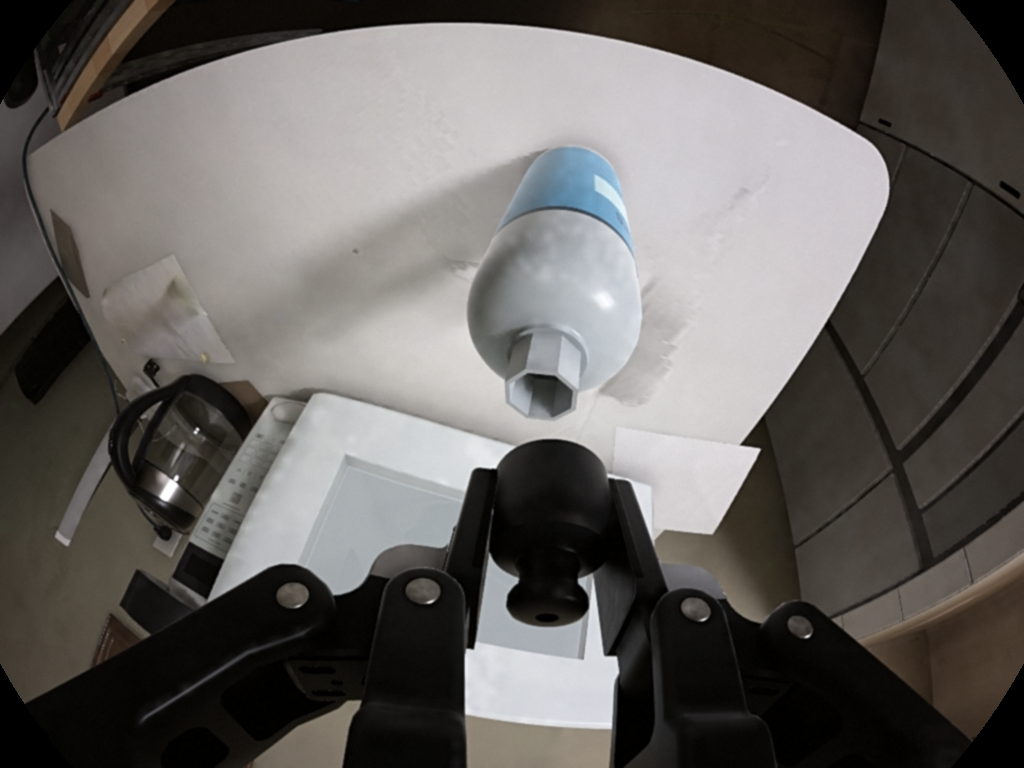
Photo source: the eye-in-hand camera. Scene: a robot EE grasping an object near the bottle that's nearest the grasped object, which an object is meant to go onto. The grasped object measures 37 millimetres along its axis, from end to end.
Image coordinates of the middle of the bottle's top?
[540, 396]
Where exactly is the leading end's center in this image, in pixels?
[550, 478]
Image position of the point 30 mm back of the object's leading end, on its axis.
[548, 587]
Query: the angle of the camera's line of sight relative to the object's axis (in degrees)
47 degrees
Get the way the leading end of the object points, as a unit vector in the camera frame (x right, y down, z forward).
[0.08, -0.55, 0.83]
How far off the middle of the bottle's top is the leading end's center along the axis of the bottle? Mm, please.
27.2 mm
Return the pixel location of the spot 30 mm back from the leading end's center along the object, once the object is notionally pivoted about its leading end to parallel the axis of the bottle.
[533, 597]
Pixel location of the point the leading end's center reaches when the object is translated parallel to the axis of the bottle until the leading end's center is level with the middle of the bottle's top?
[561, 397]
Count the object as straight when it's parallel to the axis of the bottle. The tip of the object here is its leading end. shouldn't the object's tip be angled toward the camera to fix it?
yes
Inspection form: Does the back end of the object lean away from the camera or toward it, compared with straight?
The back end leans 13° toward the camera.
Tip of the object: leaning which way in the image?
Left
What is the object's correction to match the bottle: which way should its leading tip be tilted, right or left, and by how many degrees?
Right, 4 degrees
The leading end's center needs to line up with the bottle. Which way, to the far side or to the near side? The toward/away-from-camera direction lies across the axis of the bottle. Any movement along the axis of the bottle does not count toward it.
Far side
